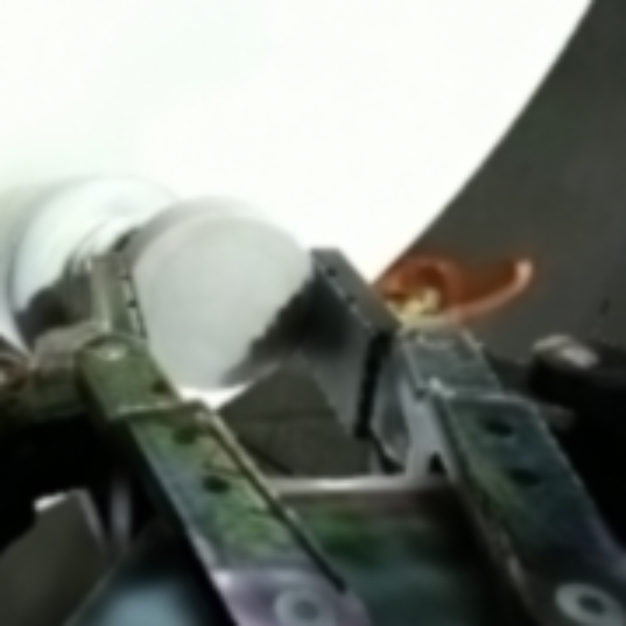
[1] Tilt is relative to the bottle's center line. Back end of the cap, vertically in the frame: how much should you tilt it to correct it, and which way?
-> 21°, up

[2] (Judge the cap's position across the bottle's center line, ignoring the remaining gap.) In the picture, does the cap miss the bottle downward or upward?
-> It misses upward in the picture.

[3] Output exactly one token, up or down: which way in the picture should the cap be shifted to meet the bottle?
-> down

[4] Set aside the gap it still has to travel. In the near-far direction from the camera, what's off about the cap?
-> It's too far from the camera.

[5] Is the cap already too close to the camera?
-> No

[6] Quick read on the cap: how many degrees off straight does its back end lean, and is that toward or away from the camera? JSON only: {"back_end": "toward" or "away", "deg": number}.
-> {"back_end": "toward", "deg": 10}
